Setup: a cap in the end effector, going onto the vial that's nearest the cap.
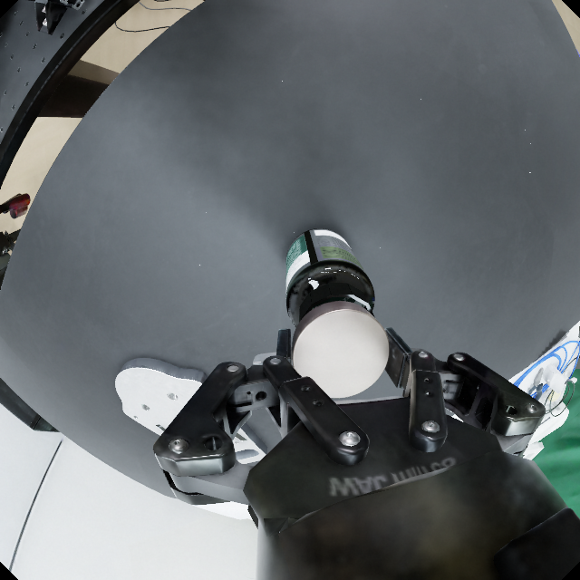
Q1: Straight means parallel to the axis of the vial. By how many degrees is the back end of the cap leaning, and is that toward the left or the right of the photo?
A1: 4.1°, toward the right.
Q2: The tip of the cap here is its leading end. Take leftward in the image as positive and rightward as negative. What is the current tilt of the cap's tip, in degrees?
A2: 4.1°
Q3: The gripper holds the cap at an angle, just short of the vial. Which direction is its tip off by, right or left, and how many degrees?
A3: Left, 4.1 degrees
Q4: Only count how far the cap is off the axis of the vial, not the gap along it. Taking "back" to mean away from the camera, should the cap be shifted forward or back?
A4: forward
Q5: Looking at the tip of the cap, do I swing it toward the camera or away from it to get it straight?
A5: Toward
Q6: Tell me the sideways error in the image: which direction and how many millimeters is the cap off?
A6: Left, 3.0 mm
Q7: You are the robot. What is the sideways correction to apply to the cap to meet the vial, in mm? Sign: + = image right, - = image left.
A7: +3.0 mm
